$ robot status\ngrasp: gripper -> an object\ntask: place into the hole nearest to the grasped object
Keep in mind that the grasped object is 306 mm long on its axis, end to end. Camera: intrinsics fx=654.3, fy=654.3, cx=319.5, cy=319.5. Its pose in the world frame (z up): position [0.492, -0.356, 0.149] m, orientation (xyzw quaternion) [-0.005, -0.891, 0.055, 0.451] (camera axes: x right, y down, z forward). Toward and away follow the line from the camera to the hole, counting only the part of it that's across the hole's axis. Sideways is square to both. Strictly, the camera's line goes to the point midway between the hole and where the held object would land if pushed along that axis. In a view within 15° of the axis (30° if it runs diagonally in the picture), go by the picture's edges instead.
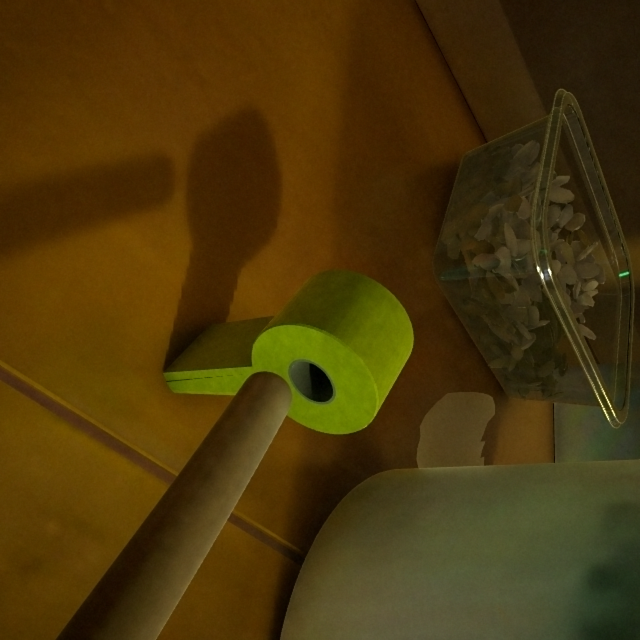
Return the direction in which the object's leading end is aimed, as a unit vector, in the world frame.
[-0.82, -0.54, -0.20]
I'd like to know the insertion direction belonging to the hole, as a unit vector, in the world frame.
[-0.80, -0.60, 0.00]
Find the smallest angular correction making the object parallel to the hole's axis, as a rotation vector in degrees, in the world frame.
[-7, 9, 3]
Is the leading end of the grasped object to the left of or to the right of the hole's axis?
left
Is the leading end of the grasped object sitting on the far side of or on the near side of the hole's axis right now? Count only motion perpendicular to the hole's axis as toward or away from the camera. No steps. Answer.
near side
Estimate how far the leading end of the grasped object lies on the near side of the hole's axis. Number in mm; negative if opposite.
12.4
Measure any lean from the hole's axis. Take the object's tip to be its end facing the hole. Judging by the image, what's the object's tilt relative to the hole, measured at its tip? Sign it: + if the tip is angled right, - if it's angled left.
-4°
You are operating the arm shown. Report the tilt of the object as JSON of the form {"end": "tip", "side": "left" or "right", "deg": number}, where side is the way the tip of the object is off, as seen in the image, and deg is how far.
{"end": "tip", "side": "left", "deg": 4}
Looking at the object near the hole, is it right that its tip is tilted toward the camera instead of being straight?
No
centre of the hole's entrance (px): [311, 382]
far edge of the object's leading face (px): [262, 401]
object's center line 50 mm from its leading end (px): [165, 558]
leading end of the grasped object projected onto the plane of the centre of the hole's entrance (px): [308, 340]
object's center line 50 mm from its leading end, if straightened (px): [133, 567]
